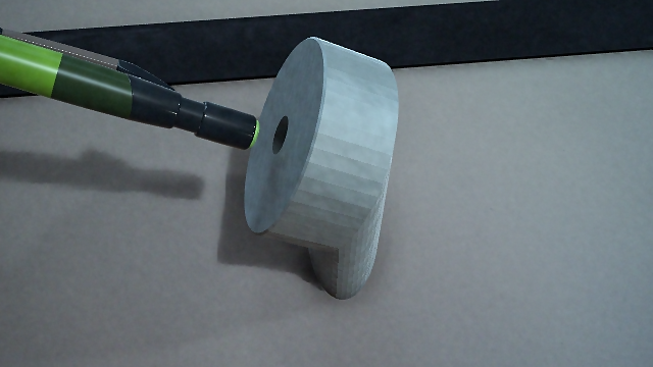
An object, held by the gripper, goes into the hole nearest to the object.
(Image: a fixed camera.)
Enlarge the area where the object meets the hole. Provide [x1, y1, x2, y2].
[130, 10, 340, 220]
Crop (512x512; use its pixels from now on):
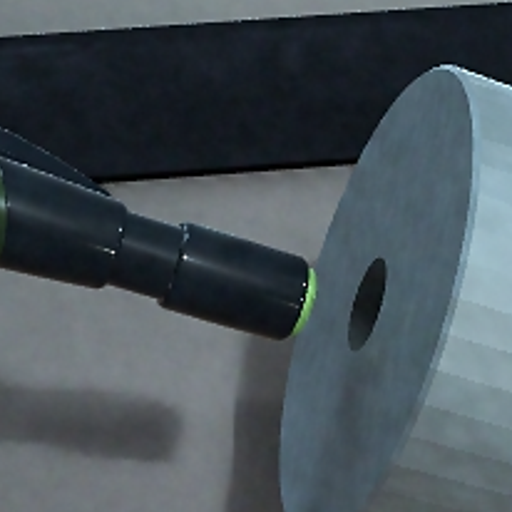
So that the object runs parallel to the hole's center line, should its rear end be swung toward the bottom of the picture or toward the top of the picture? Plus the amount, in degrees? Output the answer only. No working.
0 degrees
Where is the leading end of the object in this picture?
(308, 304)
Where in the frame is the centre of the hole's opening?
(366, 304)
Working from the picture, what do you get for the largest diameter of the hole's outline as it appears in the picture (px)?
99 px
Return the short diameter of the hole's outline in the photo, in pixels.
28 px
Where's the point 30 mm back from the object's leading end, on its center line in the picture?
(41, 225)
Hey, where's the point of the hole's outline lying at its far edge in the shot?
(354, 300)
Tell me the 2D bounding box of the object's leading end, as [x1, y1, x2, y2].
[294, 269, 321, 339]
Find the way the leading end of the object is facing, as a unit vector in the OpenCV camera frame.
[0.90, 0.25, 0.36]
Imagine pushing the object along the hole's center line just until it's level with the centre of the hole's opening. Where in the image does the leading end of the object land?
(365, 321)
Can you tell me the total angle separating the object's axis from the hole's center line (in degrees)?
0 degrees
